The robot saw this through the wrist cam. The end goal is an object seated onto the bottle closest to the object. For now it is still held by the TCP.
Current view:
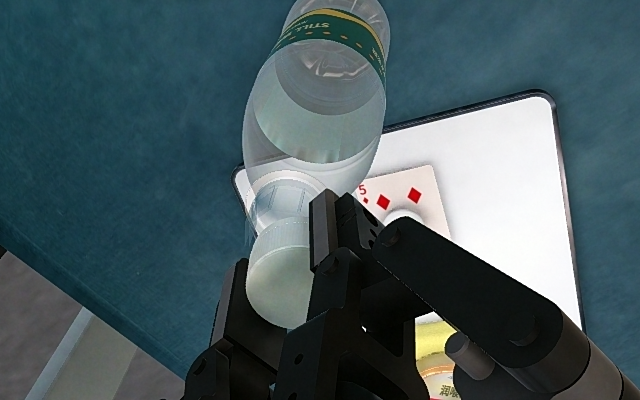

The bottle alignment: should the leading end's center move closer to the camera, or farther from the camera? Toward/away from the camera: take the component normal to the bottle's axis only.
closer
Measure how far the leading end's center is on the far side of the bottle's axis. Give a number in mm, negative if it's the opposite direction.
2
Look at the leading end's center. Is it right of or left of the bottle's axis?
right
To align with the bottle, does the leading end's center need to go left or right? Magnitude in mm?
7 mm left
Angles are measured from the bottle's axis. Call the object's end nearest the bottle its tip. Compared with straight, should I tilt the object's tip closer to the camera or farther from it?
Closer to the camera.
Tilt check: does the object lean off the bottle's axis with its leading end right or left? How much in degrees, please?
6 deg left
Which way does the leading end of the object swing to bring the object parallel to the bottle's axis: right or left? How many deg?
6 deg right
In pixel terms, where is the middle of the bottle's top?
(282, 239)
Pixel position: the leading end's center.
(300, 257)
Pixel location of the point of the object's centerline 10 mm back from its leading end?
(299, 276)
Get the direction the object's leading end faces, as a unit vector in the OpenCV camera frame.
[-0.01, -0.51, 0.86]
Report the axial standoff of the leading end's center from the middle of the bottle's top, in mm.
4
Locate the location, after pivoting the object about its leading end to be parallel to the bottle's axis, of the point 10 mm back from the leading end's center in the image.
(296, 277)
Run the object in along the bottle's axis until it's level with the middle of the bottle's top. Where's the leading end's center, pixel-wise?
(302, 248)
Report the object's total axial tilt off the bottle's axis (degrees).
6
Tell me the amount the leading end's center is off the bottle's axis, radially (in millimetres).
7
